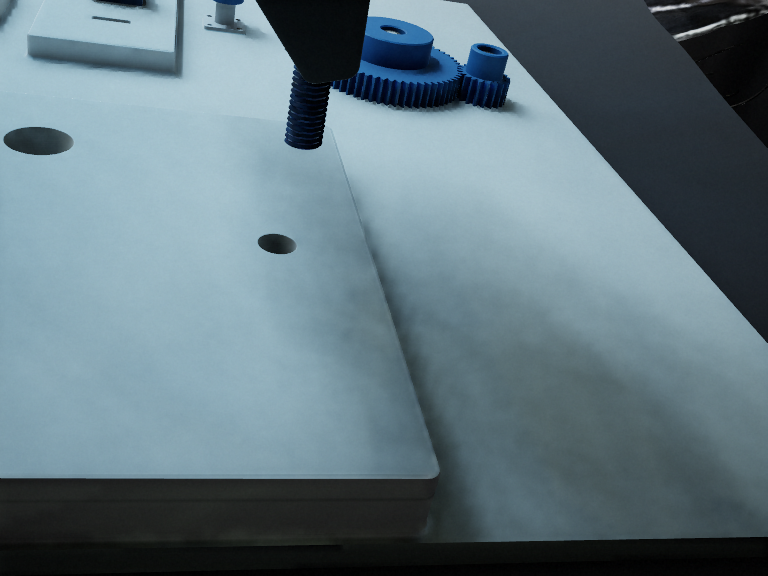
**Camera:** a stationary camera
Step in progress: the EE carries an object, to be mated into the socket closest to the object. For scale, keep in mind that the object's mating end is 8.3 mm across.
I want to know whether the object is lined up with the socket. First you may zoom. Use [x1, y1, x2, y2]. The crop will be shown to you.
[140, 60, 410, 330]
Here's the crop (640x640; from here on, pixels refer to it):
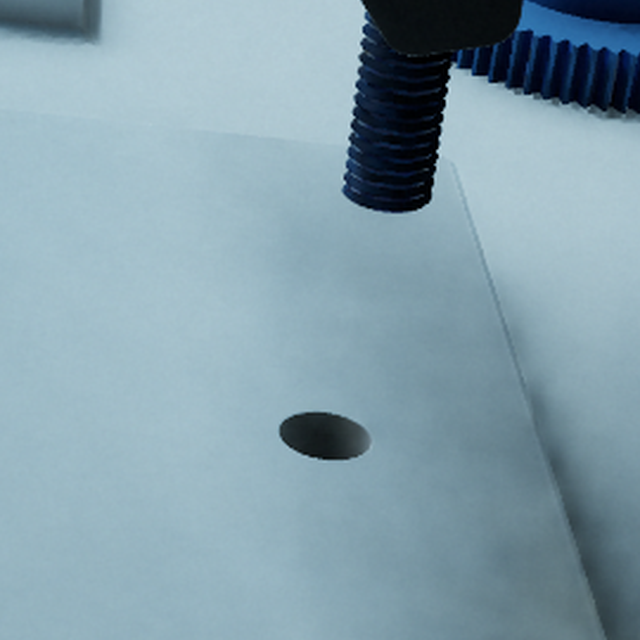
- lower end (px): [387, 195]
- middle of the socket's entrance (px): [325, 434]
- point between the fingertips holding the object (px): [430, 3]
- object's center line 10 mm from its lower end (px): [401, 93]
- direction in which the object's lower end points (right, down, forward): [-0.18, 0.83, 0.53]
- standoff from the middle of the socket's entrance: 26.1 mm
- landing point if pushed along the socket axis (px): [350, 435]
